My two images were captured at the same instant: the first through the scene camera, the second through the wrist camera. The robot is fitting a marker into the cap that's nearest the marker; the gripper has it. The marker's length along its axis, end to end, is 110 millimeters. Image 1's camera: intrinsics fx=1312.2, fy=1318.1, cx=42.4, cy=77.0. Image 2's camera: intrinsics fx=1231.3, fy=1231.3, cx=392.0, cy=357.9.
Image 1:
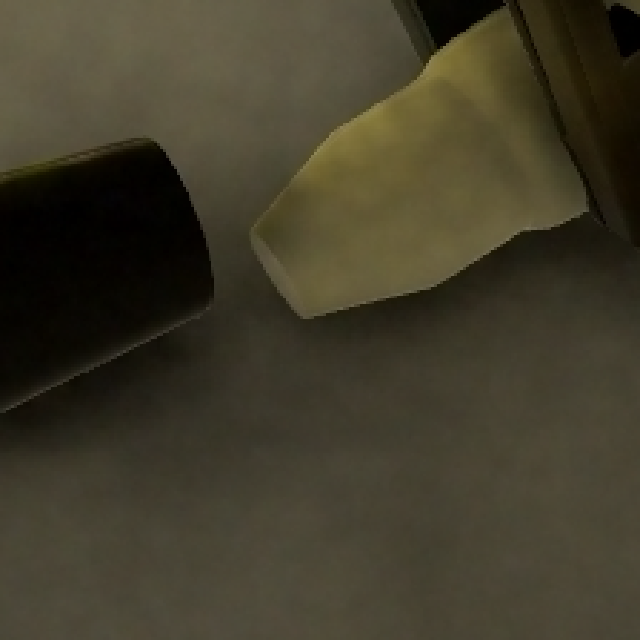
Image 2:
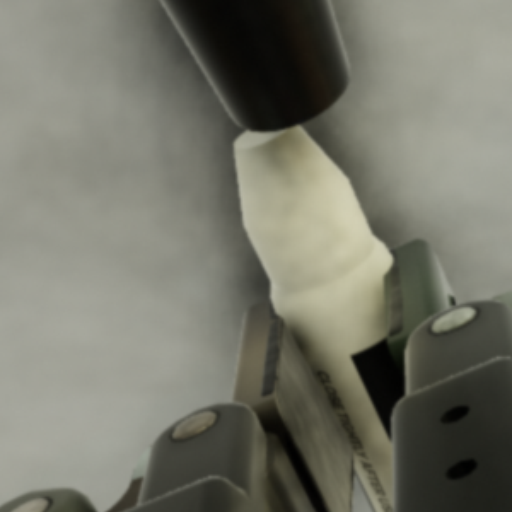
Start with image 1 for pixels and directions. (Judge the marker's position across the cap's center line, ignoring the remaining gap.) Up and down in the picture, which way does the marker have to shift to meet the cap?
Up
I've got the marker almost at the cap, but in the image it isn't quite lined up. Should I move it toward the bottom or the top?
top
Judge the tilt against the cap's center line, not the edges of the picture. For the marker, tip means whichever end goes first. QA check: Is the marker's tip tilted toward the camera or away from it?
The tip is tilted 8.0° away from the camera.
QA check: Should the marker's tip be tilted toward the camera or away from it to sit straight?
The tip should be tilted 8.0° toward the camera.
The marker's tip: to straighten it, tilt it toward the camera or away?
Toward, by 8.0°.
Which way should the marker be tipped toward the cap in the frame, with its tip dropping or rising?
rising
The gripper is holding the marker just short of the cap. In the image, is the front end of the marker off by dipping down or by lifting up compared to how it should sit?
down
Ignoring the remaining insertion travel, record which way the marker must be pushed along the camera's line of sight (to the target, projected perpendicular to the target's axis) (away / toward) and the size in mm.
Away, 1 mm
